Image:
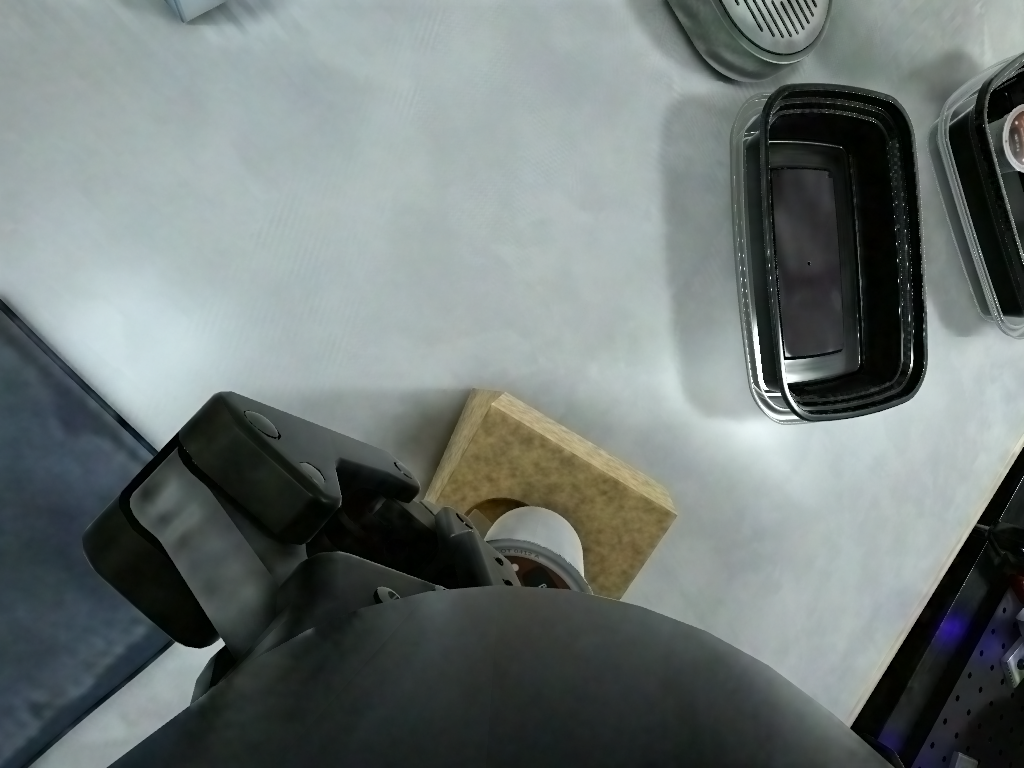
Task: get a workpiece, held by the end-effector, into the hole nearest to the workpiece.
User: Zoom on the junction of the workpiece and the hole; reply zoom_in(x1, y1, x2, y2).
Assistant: zoom_in(400, 390, 740, 730)
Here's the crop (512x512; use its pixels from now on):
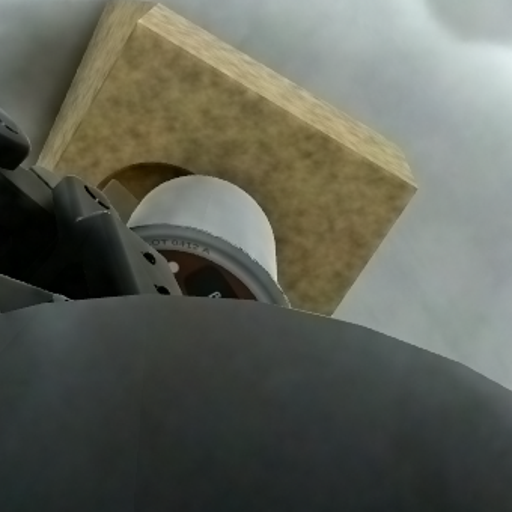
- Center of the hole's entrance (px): (156, 238)
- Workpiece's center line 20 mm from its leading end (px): (189, 283)
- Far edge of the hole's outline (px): (134, 308)

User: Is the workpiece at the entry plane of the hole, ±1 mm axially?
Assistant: No
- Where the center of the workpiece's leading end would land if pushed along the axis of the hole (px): (209, 213)
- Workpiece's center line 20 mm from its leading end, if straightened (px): (191, 282)

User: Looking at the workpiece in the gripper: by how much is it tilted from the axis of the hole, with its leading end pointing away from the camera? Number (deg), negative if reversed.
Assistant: -1

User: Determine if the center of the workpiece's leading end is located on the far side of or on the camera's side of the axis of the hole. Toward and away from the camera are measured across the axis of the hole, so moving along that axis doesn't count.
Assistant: Camera's side

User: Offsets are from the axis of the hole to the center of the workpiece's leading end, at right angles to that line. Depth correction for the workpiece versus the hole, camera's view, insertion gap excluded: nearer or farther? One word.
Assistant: farther
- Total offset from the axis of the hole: 17 mm
